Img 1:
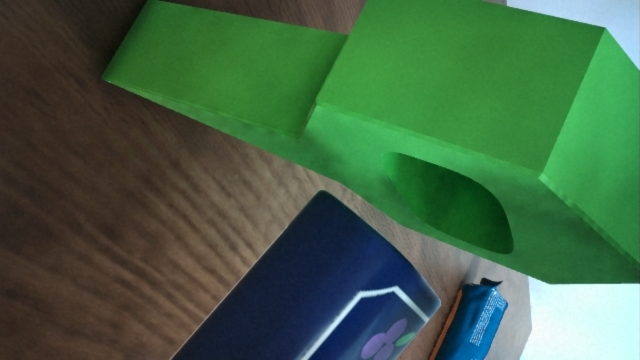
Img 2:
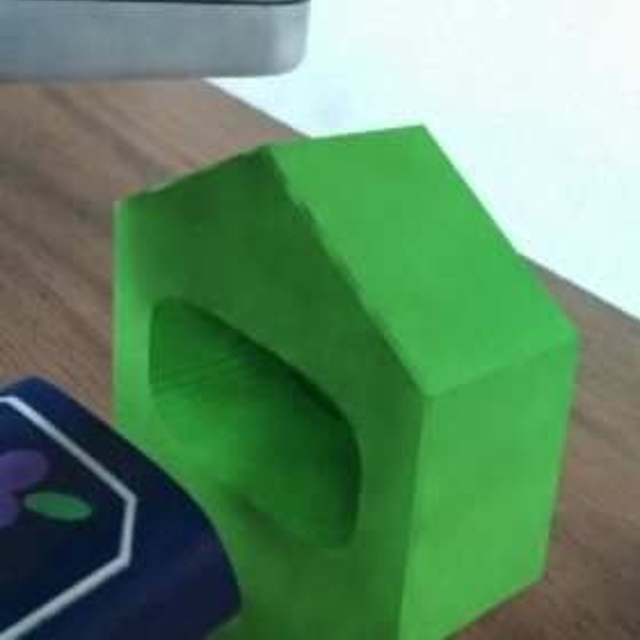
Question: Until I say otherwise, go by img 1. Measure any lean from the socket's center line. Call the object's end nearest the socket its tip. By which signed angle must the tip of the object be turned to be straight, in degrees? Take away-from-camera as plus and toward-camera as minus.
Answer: +5°
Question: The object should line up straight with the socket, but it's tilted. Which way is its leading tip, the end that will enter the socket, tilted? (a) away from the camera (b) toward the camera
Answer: b
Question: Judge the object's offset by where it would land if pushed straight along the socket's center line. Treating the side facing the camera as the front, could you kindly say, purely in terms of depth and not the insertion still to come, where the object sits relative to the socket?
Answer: In front of it
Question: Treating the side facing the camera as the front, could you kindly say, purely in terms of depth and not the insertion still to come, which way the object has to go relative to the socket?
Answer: Toward the back
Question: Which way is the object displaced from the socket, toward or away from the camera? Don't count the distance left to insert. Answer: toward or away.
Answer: toward
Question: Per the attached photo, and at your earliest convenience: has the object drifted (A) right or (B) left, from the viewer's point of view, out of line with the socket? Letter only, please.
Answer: B
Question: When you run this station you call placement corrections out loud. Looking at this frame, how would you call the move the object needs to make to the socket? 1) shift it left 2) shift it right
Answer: 2
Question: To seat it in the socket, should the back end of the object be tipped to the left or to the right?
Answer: right
